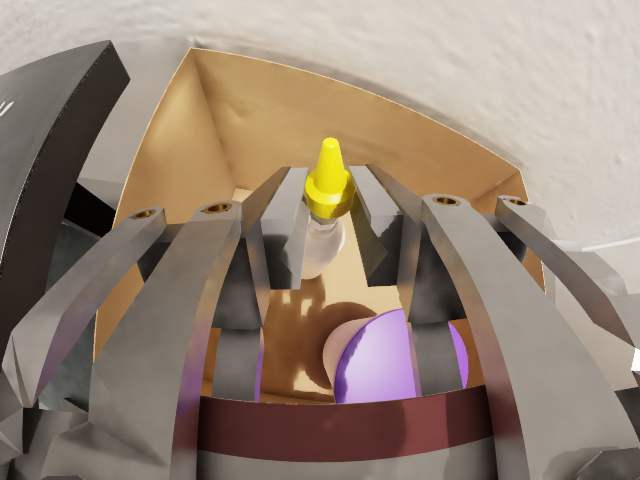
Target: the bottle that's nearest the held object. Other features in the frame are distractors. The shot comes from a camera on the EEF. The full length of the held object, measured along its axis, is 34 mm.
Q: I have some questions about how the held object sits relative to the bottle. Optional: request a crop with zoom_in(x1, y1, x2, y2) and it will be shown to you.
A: zoom_in(270, 130, 400, 260)
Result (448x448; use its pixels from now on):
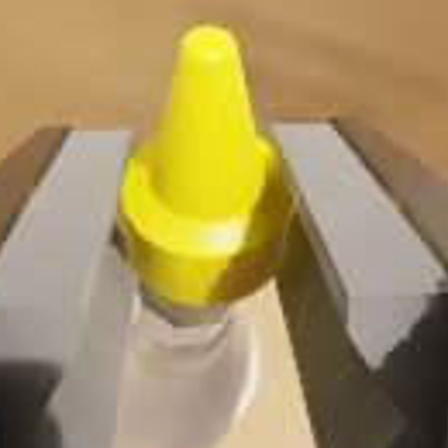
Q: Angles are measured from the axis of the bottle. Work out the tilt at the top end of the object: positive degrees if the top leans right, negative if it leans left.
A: -11°
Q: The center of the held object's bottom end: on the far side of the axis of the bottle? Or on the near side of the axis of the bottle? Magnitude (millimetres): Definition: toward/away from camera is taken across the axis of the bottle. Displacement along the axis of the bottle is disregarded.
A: 0.3 mm to the near side
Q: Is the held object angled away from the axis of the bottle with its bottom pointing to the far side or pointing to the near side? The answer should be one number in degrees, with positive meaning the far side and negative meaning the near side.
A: -8
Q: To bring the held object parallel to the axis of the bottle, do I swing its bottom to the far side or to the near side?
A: Far side
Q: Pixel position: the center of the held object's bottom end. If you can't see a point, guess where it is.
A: [205, 241]
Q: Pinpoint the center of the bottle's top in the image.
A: [188, 277]
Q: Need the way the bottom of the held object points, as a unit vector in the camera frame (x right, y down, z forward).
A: [0.02, 0.45, 0.89]
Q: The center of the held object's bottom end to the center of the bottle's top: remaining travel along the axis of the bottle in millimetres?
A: 13.9 mm
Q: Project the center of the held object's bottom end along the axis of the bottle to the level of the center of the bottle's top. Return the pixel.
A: [190, 280]
